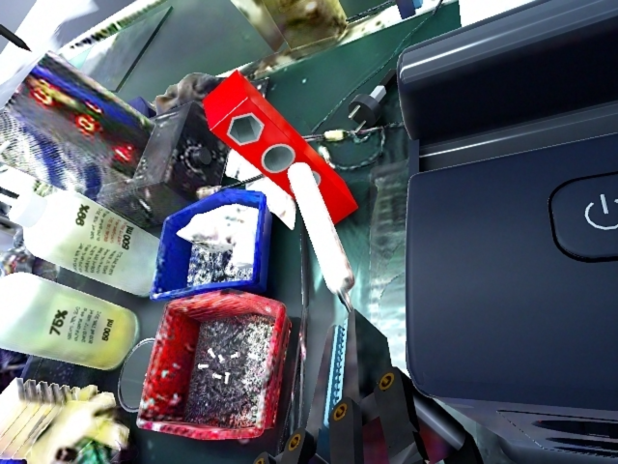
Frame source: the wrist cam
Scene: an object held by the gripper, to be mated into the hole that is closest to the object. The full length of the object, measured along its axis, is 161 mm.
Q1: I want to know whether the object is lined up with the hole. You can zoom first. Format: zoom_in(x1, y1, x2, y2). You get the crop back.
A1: zoom_in(220, 130, 350, 260)
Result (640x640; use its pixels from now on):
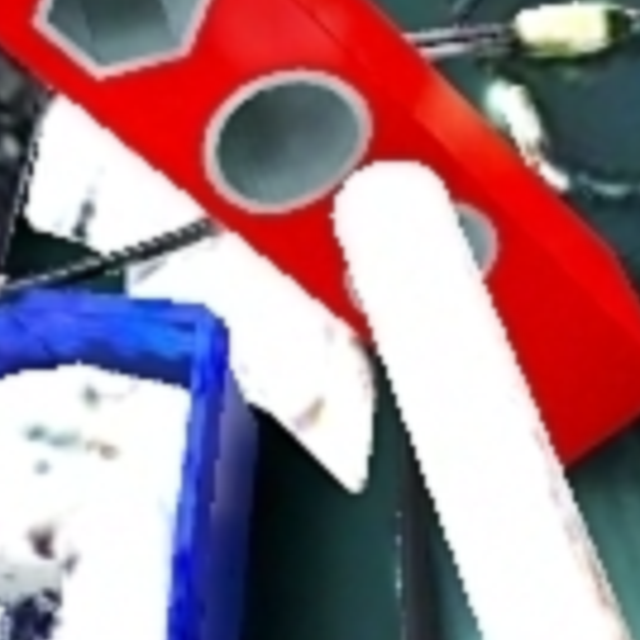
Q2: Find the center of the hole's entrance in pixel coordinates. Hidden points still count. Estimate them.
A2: (287, 144)
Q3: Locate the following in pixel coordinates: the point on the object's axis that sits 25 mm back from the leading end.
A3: (428, 307)
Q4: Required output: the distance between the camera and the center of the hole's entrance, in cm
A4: 30.7 cm
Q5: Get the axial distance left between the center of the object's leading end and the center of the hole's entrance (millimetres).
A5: 18
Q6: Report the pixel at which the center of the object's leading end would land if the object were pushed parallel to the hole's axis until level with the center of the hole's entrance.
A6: (350, 122)
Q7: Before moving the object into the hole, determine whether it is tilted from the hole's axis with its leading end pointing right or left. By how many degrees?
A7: 2 degrees right
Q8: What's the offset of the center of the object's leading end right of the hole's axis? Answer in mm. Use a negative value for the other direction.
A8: 10
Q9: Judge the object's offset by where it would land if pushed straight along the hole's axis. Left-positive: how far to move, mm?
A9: 10 mm
